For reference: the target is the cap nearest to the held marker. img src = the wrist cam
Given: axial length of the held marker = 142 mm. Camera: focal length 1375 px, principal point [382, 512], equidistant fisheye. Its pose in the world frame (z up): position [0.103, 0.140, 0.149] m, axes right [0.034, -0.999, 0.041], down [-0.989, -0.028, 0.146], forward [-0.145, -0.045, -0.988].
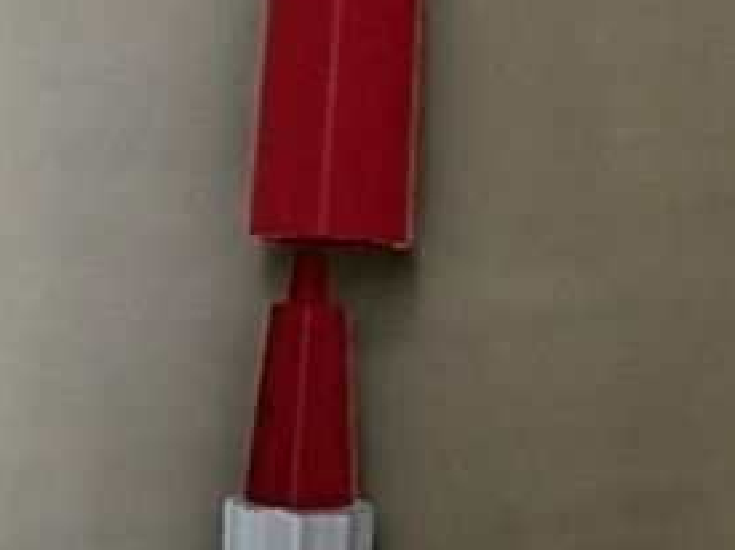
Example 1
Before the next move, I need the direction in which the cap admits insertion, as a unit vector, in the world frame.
[1.00, -0.02, 0.00]

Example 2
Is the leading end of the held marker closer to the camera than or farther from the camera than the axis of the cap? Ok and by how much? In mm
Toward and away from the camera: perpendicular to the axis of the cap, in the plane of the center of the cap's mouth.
Unclear from this view: somewhere between 15.0 mm closer and 8.0 mm farther. I'd look again from closer, or from another side.

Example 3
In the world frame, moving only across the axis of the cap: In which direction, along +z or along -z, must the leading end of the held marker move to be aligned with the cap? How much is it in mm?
Unclear from this view: probably between 17.0 mm -z and 7.0 mm +z. I'd look again from closer, or from another side.

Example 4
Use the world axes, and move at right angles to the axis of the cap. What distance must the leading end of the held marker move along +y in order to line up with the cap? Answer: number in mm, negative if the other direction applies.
-1.7

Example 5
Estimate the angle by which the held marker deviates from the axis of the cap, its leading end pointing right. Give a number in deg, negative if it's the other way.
-1
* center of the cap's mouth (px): [328, 241]
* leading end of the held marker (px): [310, 255]
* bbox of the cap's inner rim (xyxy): [258, 236, 398, 247]
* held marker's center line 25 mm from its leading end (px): [299, 495]
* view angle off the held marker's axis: 88°
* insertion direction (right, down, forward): [0.06, -0.99, -0.14]
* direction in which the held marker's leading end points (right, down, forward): [0.05, -0.99, -0.14]
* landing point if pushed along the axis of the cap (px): [311, 241]
